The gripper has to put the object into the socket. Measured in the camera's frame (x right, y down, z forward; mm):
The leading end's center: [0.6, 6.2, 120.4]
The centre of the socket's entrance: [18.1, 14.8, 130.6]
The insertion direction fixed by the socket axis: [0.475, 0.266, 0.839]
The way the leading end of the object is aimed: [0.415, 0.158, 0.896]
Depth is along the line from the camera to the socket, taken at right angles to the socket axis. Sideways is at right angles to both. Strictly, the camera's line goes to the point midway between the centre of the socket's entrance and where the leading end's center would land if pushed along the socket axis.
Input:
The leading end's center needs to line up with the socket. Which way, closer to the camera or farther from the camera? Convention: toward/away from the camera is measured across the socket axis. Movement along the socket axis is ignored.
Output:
Closer

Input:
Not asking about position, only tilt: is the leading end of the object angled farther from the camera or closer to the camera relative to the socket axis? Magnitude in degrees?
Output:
7 deg farther

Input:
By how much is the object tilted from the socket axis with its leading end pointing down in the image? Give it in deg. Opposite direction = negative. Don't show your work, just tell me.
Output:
-4
